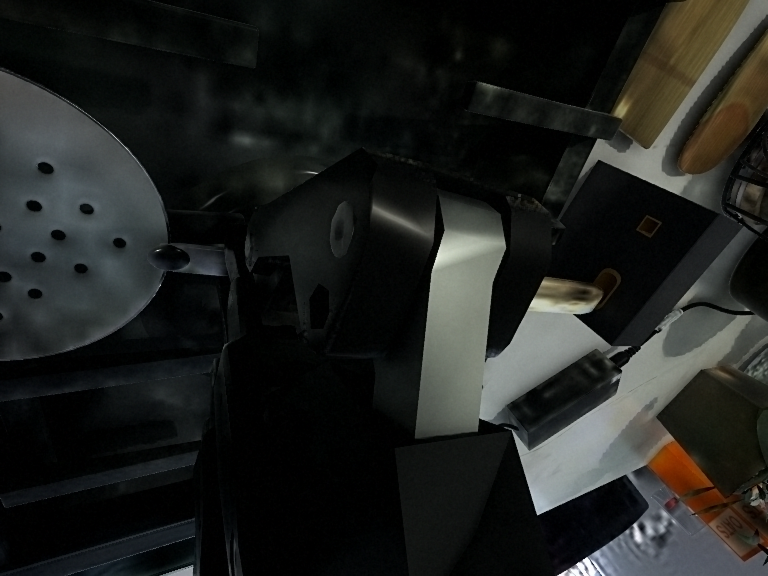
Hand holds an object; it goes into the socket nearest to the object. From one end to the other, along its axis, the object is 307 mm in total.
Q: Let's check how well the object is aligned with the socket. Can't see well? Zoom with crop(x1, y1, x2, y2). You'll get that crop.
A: crop(540, 230, 660, 350)
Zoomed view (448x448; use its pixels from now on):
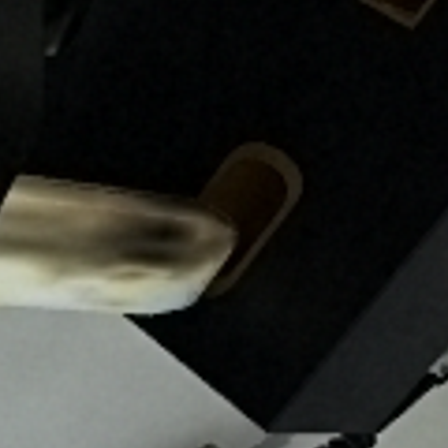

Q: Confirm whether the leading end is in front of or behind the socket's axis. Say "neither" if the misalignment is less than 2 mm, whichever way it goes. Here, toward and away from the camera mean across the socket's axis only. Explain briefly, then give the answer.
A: Leading end at [203, 260], socket at [230, 220]
Gap along the axis ≈ 1.0 mm
Pushed straight in, it lands at [207, 260]
Its miss has a component of 15.8 px away from the viewer
Scale that way ≈ 6.37 px/mm
Offset = 15.8 / 6.37 = 2.5 mm
Final answer: Behind

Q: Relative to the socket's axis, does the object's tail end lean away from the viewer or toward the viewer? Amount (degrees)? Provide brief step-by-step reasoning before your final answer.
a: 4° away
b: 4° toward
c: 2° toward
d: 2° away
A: If it were straight, the object would be seen about 28° from end-on
It's seen about 32° from end-on
Its tail end leans 32 - 28 = 4° away from the viewer, so its leading end points toward the viewer
Final answer: a

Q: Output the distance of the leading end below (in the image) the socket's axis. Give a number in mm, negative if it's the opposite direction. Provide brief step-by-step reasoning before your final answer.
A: Leading end at [203, 260], socket at [230, 220]
Gap along the axis ≈ 1.0 mm
Pushed straight in, it lands at [207, 260]
Its miss has a component of 43.2 px toward the bottom of the picture
Scale that way ≈ 6.42 px/mm
Offset = 43.2 / 6.42 = 6.7 mm
Final answer: 6.7

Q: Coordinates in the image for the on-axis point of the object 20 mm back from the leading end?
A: [123, 251]

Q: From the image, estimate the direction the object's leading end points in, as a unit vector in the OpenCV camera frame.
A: [0.86, 0.08, 0.51]
